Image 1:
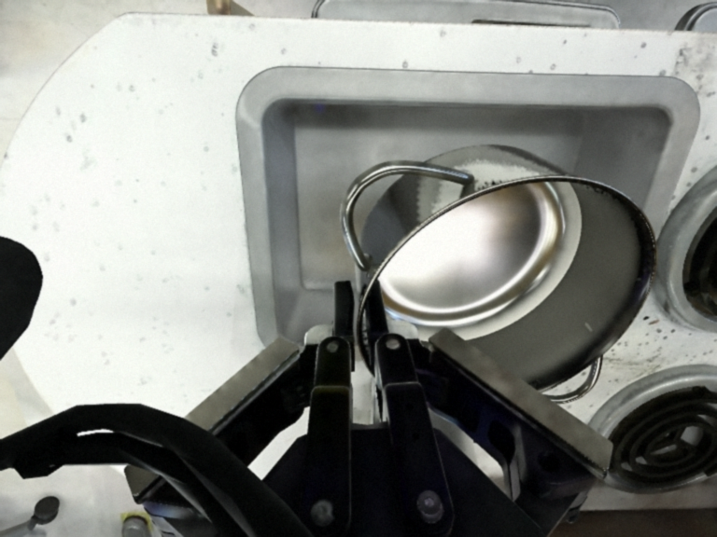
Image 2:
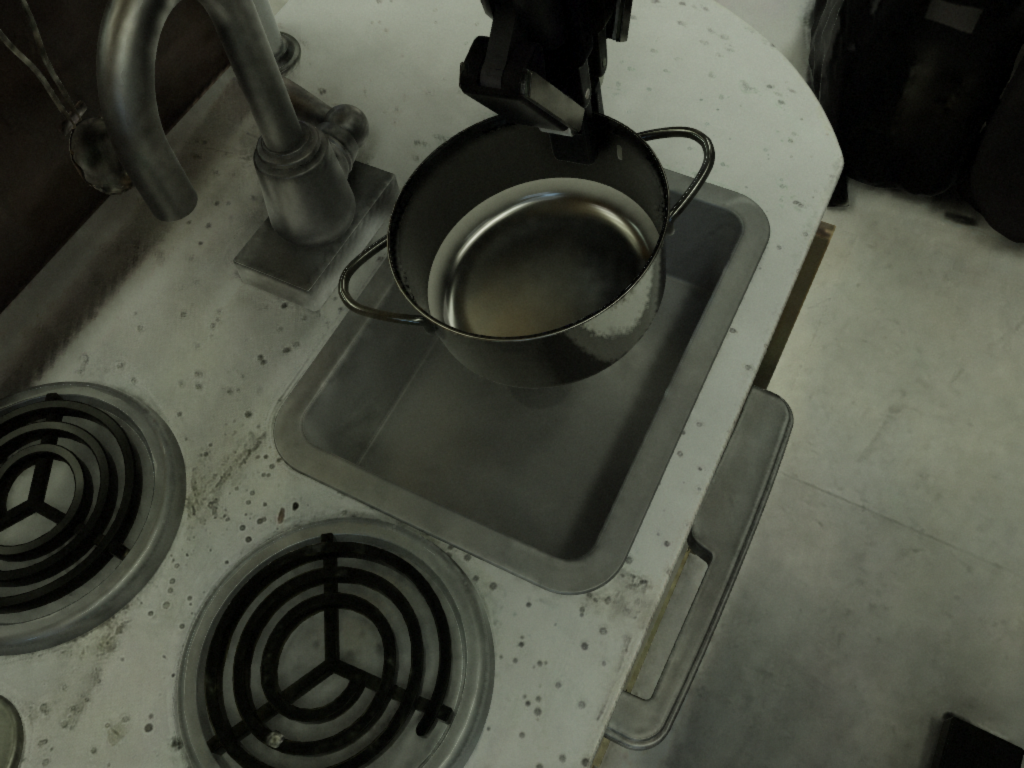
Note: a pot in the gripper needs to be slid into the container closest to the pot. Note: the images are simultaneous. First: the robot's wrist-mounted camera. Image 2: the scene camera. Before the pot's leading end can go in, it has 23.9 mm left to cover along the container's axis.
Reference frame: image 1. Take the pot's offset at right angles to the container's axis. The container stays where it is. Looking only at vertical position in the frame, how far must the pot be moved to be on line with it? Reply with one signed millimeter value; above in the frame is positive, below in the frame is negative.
-7.4 mm

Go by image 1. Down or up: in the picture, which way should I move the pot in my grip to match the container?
down

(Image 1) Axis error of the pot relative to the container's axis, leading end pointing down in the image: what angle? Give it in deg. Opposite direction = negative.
-8.7

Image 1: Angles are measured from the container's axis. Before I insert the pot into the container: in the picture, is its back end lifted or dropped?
Dropped

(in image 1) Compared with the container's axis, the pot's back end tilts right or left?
right

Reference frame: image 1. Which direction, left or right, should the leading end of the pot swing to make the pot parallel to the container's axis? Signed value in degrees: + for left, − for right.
-5.3

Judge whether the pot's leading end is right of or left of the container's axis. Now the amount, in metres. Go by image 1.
left, 0.0037 m

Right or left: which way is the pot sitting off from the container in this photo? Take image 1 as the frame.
left

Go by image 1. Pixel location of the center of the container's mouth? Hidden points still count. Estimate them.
(453, 241)

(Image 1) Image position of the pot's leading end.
(459, 245)

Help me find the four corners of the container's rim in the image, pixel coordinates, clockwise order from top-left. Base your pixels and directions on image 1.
(257, 97), (679, 106), (596, 346), (277, 346)

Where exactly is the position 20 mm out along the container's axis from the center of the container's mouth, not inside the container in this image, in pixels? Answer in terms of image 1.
(462, 254)

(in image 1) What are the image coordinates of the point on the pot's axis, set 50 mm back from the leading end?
(495, 301)

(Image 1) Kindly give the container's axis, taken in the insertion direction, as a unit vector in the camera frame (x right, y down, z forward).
[-0.03, -0.44, 0.90]

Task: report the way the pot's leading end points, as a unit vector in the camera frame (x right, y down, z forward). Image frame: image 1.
[-0.12, -0.56, 0.82]

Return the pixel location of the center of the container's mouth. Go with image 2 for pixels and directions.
(534, 318)

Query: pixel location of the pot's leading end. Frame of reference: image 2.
(549, 290)

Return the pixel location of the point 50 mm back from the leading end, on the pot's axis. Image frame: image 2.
(528, 229)

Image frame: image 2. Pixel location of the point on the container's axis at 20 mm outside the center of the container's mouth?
(533, 296)

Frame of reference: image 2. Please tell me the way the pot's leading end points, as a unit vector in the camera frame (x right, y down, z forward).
[0.22, 0.46, 0.86]

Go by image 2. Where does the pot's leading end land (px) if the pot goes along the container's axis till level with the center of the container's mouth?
(549, 317)

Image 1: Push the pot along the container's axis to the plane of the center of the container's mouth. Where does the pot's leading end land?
(449, 230)

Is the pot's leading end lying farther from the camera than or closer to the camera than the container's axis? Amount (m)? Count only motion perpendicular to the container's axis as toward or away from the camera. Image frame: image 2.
farther, 0.0001 m

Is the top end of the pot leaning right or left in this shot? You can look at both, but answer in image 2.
Left.
